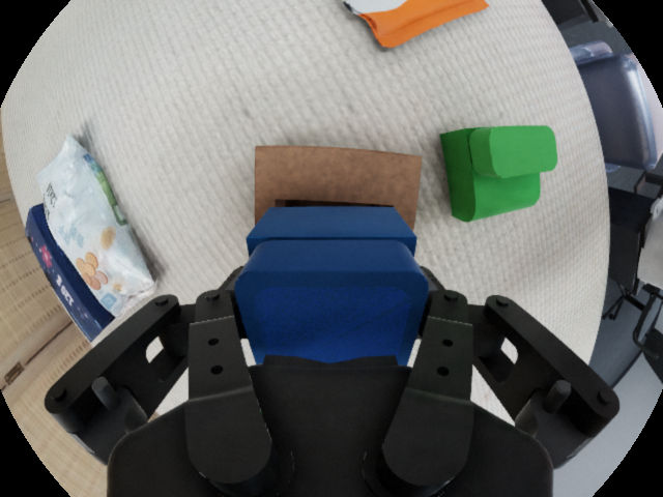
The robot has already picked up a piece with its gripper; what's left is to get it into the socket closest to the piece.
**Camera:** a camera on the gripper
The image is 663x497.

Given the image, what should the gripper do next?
Swing the piece's back end 7 degrees toward the camera, pivoting on its leading end. Turn it 3 degrees clockwise, as seen from its back end. Then guide it straight in.
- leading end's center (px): (331, 262)
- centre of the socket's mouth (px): (331, 258)
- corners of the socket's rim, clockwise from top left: (275, 199), (393, 205), (379, 307), (277, 303)
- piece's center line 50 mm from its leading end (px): (331, 328)
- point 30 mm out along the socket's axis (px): (332, 281)
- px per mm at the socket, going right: 1.8
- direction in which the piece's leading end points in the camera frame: [0.00, -0.44, 0.90]
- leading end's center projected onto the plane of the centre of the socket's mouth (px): (331, 257)
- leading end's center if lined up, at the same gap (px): (331, 263)
